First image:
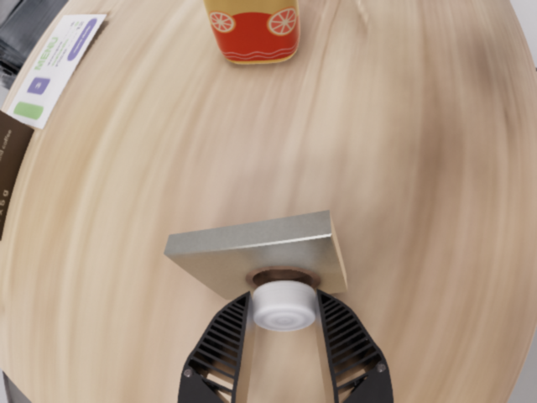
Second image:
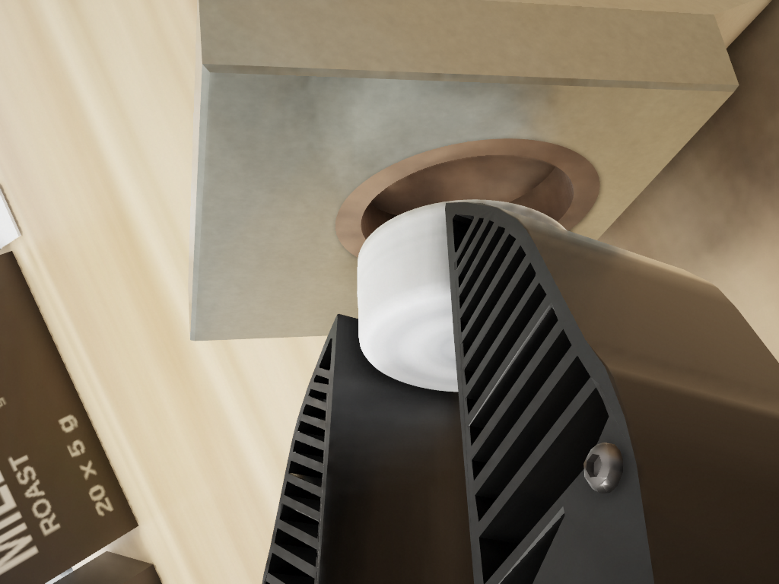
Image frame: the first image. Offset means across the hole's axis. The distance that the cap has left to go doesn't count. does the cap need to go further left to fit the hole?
yes

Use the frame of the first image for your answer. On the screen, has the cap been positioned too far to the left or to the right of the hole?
It has been positioned too far to the right.

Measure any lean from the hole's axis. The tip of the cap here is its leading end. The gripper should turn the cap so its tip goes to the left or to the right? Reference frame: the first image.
So the tip goes to the right.

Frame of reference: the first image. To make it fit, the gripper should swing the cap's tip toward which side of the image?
Right

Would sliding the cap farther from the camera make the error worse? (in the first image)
No

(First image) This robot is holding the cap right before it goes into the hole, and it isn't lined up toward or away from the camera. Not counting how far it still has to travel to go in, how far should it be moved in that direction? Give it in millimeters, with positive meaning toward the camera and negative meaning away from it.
-2.6 mm

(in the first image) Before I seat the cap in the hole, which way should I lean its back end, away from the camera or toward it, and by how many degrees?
Away from the camera, by 11 degrees.
